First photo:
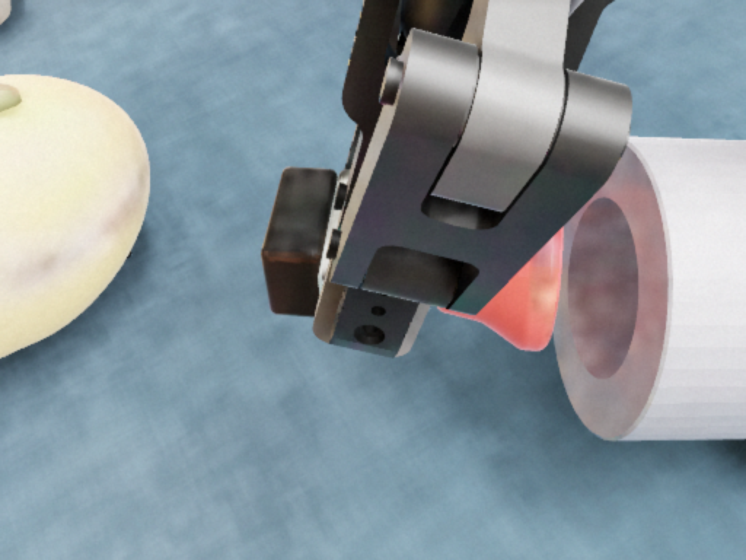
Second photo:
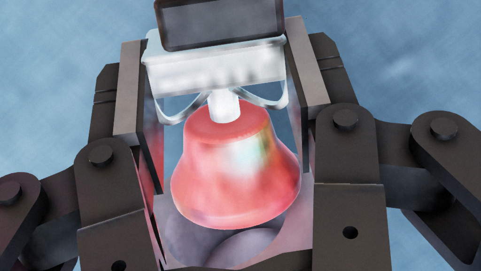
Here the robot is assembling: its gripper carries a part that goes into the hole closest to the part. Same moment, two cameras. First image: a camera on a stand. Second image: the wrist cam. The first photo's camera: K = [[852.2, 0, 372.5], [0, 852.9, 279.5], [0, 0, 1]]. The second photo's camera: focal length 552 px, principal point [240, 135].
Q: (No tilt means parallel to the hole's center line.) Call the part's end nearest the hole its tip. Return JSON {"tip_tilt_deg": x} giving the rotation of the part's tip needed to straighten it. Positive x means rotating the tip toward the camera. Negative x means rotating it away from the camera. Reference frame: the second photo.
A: {"tip_tilt_deg": -4.6}

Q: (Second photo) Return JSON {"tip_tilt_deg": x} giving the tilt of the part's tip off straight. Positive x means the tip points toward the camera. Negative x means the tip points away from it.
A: {"tip_tilt_deg": 4.6}

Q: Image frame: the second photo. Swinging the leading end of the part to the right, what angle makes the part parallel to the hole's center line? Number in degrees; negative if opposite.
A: 11.6

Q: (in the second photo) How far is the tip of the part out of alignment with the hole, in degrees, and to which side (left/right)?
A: 11.6 degrees, left
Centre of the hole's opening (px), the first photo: [599, 288]
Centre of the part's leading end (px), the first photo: [551, 265]
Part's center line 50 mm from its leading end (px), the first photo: [335, 252]
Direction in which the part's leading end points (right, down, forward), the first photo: [0.99, 0.06, -0.09]
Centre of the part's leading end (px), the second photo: [237, 189]
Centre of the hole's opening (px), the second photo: [224, 216]
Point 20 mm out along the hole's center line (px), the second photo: [203, 172]
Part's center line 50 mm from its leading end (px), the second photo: [212, 36]
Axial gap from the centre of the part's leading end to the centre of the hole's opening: 9.4 mm
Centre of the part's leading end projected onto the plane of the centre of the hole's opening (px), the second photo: [246, 209]
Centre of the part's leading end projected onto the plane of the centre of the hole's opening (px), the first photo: [591, 265]
